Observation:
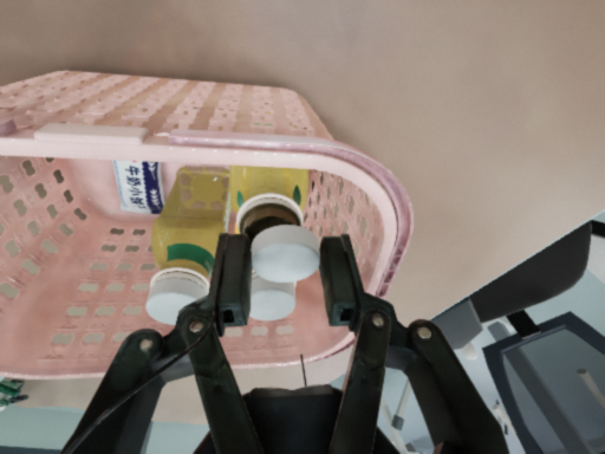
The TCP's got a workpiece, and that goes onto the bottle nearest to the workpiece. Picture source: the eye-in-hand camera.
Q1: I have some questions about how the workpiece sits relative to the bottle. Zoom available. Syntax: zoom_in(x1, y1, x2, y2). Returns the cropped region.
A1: zoom_in(230, 170, 370, 310)
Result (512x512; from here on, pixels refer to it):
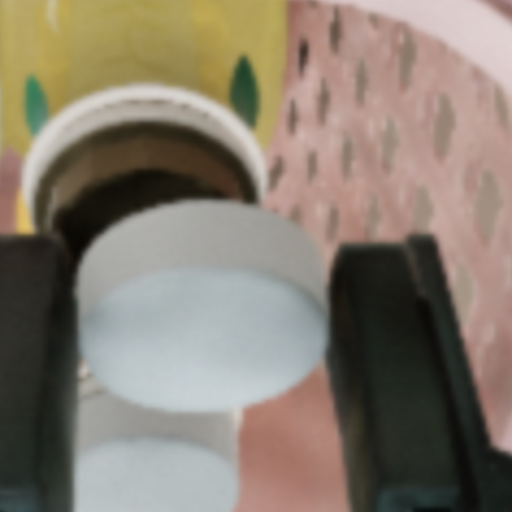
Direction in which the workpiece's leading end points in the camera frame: [-0.08, -0.75, 0.66]
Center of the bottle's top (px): (148, 248)

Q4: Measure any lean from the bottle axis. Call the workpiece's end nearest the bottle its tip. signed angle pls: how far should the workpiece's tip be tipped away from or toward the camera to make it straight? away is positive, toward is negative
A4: +9°

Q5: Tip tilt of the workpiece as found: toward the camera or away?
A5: As found, the tip is tilted 9° toward the camera.
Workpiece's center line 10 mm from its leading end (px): (205, 333)
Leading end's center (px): (202, 281)
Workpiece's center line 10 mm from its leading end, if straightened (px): (206, 327)
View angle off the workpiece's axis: 52°
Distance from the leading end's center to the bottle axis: 8.1 mm
